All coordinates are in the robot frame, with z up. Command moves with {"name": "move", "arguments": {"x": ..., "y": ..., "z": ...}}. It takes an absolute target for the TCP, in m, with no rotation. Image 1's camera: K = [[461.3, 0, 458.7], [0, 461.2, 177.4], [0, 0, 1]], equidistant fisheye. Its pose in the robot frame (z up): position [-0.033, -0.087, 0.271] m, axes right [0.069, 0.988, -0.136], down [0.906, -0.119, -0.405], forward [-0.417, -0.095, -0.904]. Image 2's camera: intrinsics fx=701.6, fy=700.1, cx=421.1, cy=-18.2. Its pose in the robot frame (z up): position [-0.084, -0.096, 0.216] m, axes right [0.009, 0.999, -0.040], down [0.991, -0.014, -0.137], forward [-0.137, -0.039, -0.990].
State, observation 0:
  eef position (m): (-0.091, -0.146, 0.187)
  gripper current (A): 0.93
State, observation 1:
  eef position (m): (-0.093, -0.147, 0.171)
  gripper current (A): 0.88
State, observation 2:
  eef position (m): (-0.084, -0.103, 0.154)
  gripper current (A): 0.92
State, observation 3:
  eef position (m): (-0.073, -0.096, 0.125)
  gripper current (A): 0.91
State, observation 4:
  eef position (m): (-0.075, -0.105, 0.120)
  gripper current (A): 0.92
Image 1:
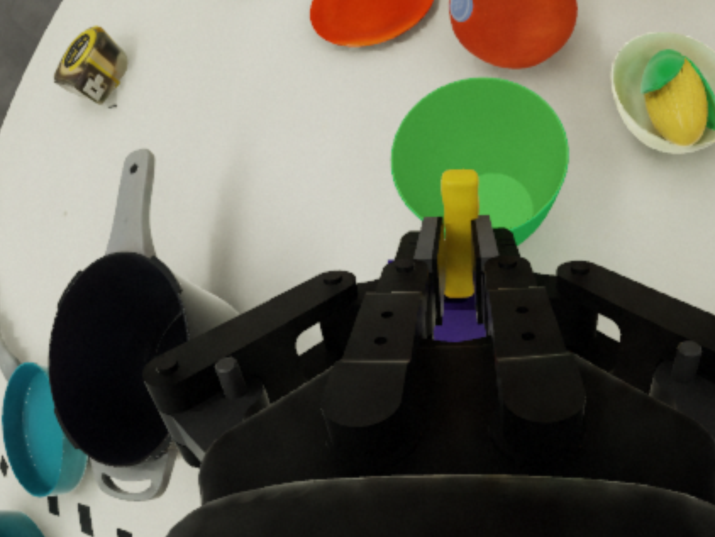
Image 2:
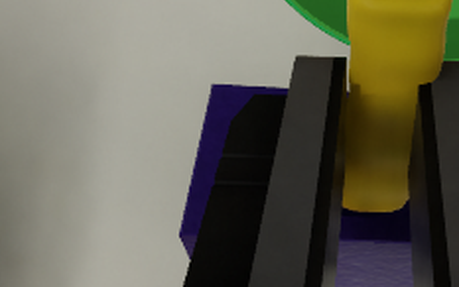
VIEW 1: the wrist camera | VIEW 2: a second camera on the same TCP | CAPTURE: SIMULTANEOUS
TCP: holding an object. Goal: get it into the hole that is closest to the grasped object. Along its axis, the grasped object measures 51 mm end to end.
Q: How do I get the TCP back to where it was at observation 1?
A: {"name": "move", "arguments": {"x": -0.093, "y": -0.147, "z": 0.171}}
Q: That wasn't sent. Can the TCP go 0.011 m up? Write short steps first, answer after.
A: Now at (-0.075, -0.105, 0.120)
Move by (0.000, 0.000, 0.011)
x: -0.075 + 0.000 = -0.075
y: -0.105 + 0.000 = -0.105
z: 0.120 + 0.011 = 0.131
Answer: {"name": "move", "arguments": {"x": -0.075, "y": -0.105, "z": 0.131}}
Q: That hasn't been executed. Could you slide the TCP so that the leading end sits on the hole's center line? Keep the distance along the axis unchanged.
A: {"name": "move", "arguments": {"x": -0.077, "y": -0.107, "z": 0.119}}
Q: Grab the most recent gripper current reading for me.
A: 0.92 A
